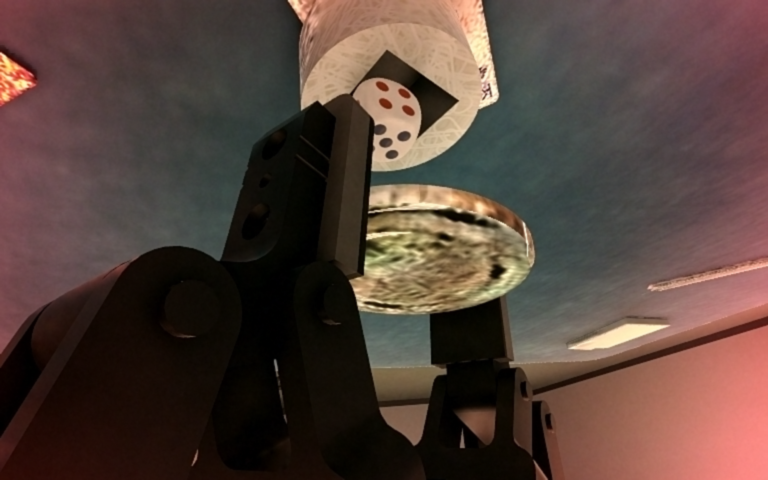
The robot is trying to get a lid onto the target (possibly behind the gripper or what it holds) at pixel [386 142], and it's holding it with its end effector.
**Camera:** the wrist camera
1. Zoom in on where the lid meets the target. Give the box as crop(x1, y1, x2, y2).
crop(190, 0, 630, 440)
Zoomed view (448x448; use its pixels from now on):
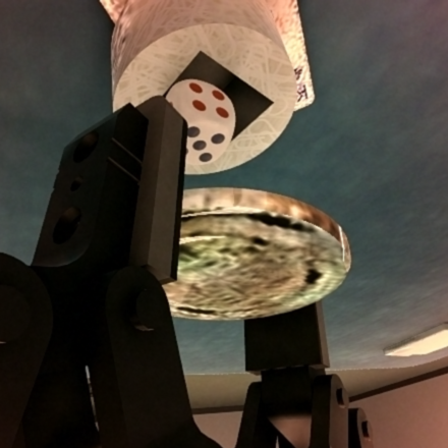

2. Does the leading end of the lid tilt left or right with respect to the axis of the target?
Right

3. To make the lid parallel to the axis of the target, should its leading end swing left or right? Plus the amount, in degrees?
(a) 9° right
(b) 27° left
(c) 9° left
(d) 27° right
c

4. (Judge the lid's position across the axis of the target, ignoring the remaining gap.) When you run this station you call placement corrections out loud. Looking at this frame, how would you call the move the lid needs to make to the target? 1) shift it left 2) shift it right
2

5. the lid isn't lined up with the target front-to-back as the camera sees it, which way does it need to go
forward, toward the camera
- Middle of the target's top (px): [199, 145]
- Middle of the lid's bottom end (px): [218, 264]
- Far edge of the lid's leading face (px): [226, 309]
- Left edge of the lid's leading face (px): [99, 268]
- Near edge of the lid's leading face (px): [204, 188]
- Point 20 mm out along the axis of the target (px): [210, 202]
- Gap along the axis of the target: 36 mm
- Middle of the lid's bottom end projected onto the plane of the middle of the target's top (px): [198, 154]
